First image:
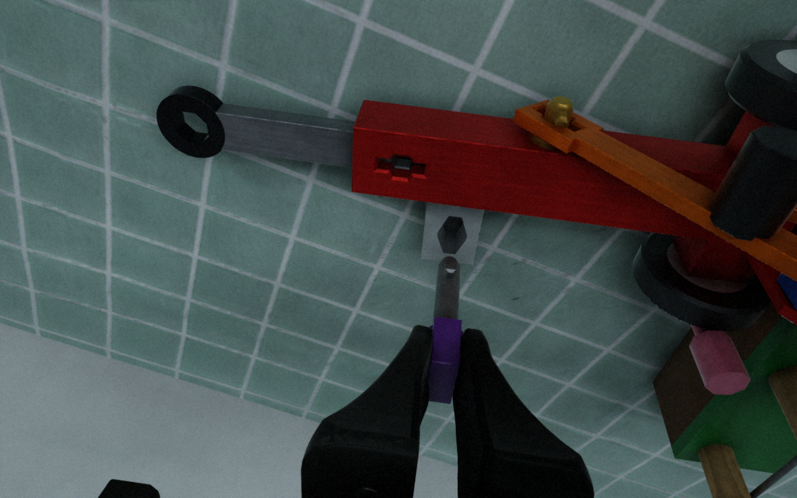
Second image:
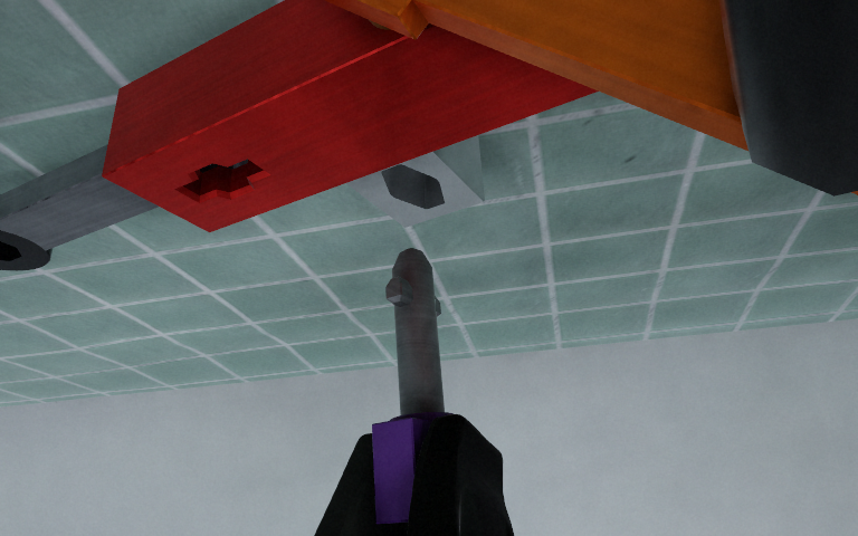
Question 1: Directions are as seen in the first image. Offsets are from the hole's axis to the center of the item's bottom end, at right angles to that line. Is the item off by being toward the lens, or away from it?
Toward the lens, 2 mm.

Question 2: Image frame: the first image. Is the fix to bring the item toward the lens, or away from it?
Away from the lens, 2 mm.

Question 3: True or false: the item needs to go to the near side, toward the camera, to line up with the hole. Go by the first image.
False

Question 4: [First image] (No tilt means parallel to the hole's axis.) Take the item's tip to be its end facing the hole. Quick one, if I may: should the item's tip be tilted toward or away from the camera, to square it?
Away
